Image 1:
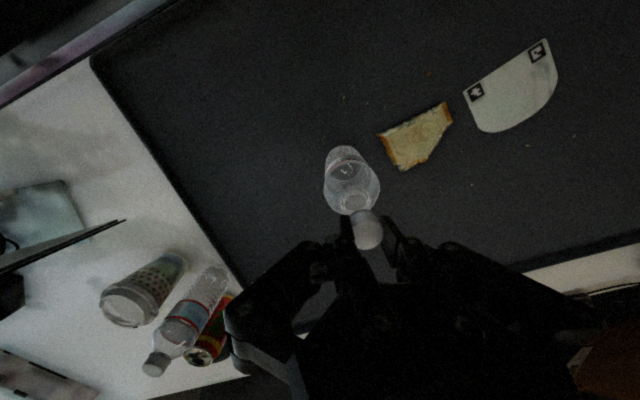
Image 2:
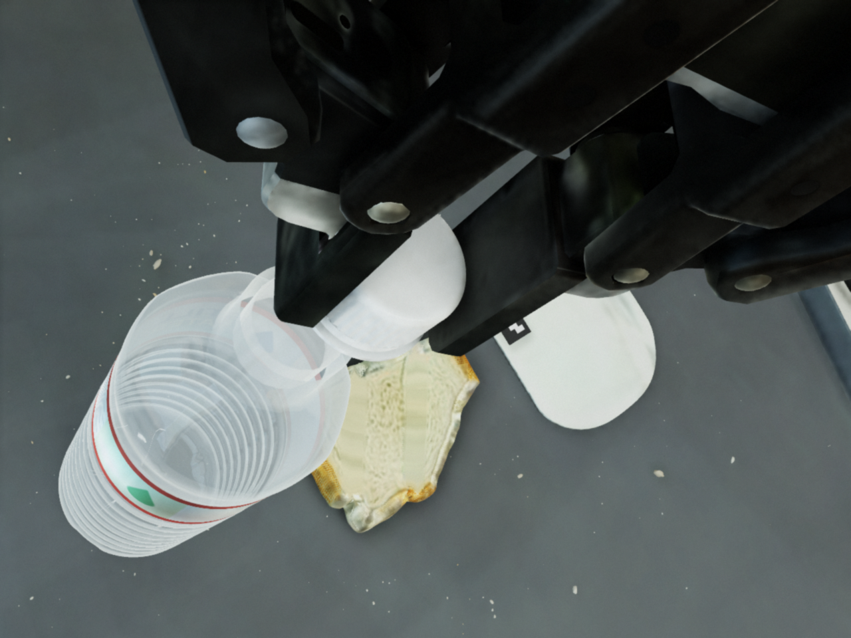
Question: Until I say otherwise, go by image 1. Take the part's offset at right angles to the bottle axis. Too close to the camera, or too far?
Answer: Too far.
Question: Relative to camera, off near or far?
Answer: Far
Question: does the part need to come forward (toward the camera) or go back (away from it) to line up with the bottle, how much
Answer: forward, 4.7 mm
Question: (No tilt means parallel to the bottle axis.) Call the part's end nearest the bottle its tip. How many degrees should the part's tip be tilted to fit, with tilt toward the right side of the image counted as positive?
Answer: 1.6°
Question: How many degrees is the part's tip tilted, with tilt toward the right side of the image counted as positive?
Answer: -1.6°
